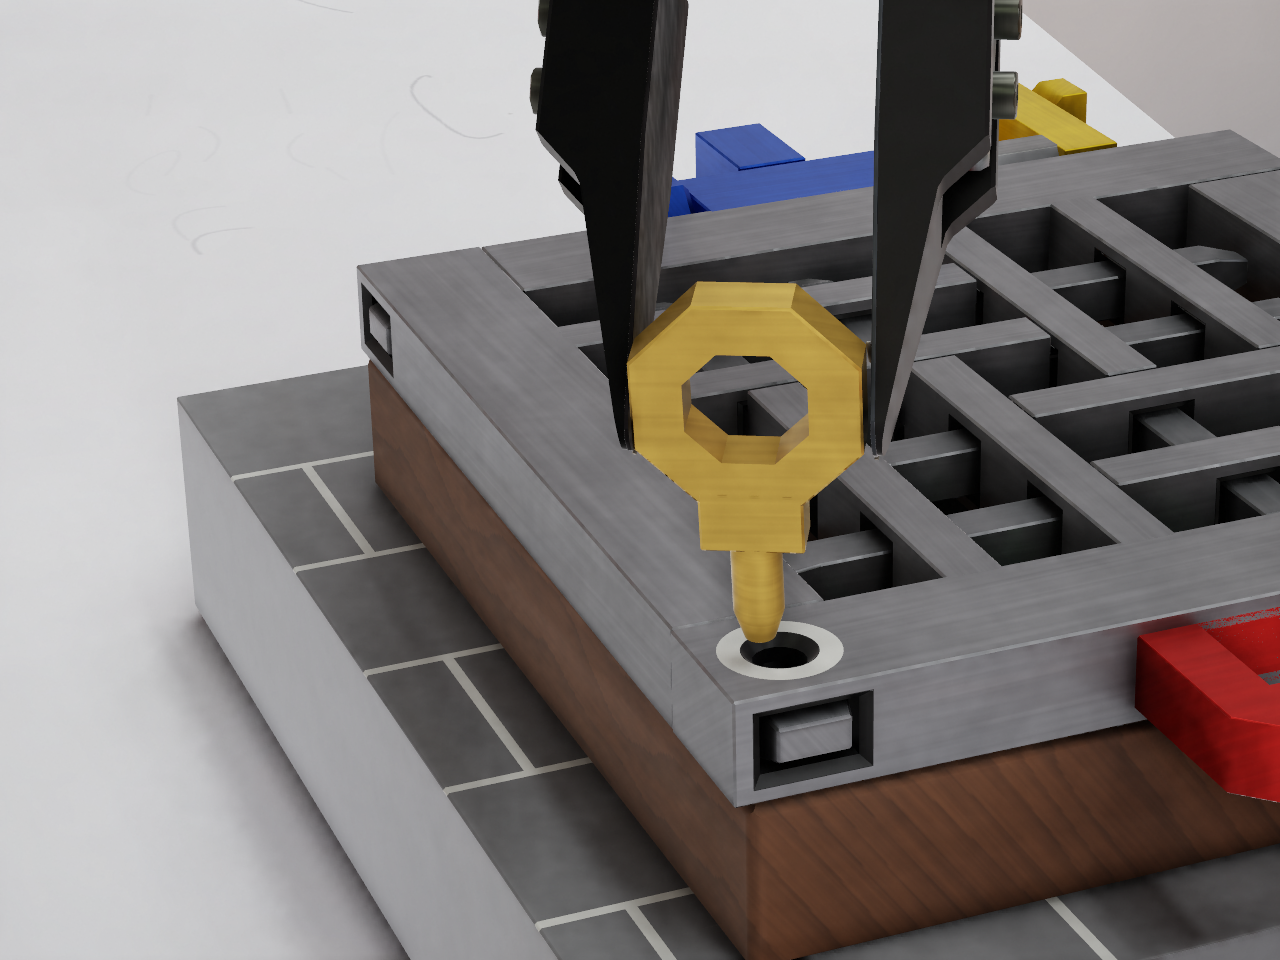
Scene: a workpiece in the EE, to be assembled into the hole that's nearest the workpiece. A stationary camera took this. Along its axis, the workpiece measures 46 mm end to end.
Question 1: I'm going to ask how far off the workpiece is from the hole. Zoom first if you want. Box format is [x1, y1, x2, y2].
[630, 370, 980, 720]
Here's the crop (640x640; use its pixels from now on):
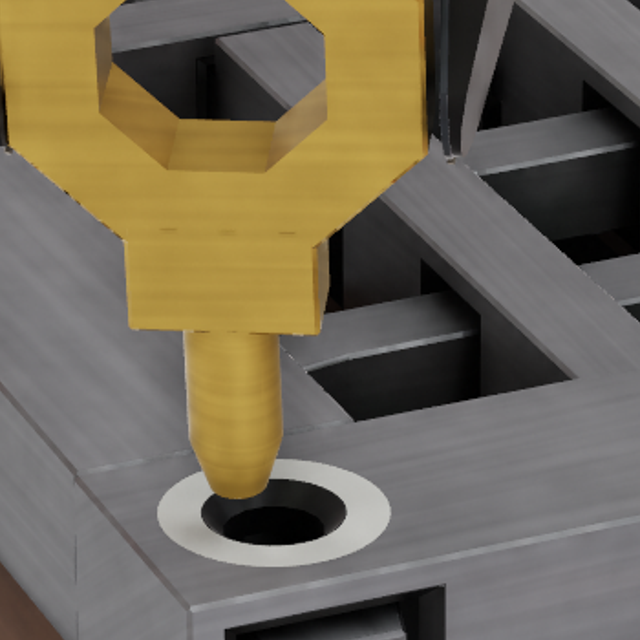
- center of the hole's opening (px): (273, 512)
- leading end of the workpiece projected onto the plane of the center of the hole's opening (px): (239, 531)
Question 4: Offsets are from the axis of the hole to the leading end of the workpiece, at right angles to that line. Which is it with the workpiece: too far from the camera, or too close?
Too close to the camera, 3 mm.
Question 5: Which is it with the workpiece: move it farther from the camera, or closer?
Move it farther from the camera, 3 mm.
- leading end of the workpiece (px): (238, 485)
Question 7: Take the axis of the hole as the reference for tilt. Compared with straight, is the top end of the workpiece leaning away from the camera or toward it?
Toward
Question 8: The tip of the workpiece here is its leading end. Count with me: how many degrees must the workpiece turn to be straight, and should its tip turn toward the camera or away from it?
8 degrees, toward the camera.
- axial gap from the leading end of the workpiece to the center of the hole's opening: 3 mm
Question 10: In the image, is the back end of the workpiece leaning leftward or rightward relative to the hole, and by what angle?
Leftward, 2°
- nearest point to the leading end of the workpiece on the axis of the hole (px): (273, 466)
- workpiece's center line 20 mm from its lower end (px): (225, 221)
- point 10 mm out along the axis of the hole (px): (272, 372)
